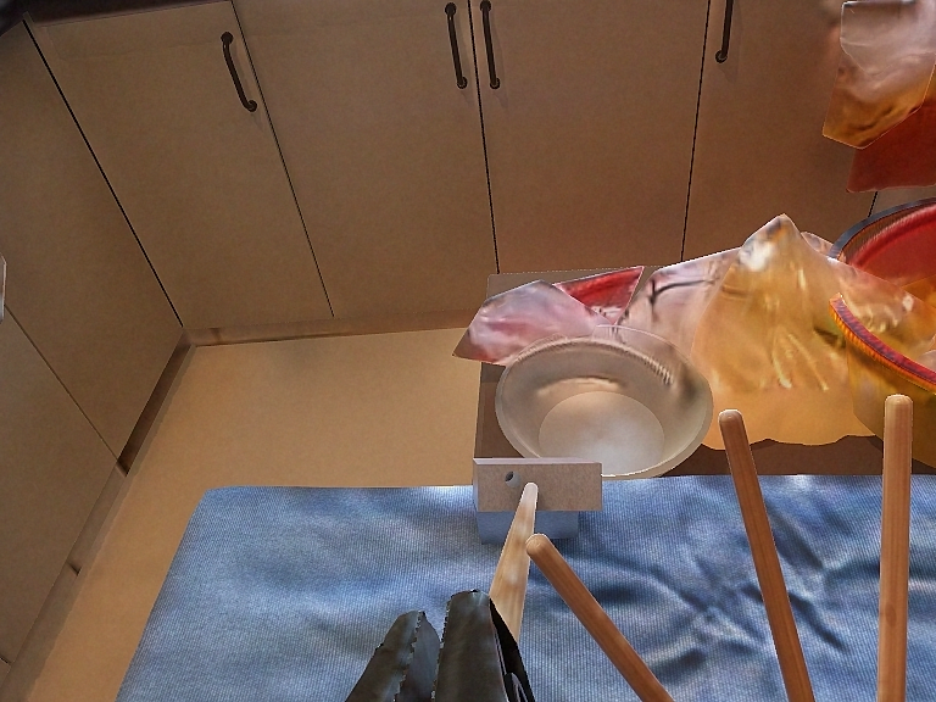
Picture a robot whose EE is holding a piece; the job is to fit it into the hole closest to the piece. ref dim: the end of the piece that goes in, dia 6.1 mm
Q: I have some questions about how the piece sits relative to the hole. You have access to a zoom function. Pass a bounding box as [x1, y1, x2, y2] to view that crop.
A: [450, 420, 580, 550]
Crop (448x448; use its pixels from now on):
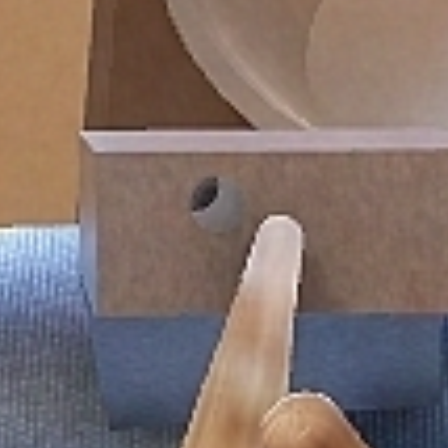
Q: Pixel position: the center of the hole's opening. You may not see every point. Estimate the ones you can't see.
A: [217, 203]
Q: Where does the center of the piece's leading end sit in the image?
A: [280, 237]
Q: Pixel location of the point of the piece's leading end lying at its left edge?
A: [256, 237]
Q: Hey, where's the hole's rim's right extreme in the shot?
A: [245, 203]
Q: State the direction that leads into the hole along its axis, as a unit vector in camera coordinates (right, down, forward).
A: [-0.03, 0.11, 0.99]
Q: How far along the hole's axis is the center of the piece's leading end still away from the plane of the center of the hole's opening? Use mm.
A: Unclear from nearly end-on: roughly 0 to 29 mm. A look from the side would help.
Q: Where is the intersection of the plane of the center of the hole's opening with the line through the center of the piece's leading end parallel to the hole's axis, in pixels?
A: [276, 234]
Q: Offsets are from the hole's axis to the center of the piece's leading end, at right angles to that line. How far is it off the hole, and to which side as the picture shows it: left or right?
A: 7.3 mm to the right
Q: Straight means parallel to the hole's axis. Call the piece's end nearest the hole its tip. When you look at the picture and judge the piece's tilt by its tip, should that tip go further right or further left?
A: The tip should go further left.
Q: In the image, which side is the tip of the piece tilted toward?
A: Right
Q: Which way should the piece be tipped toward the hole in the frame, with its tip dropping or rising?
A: dropping
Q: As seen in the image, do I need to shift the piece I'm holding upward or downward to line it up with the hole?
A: upward
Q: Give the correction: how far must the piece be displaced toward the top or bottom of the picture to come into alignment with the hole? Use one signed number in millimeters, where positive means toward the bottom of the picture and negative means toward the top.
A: -3.8 mm
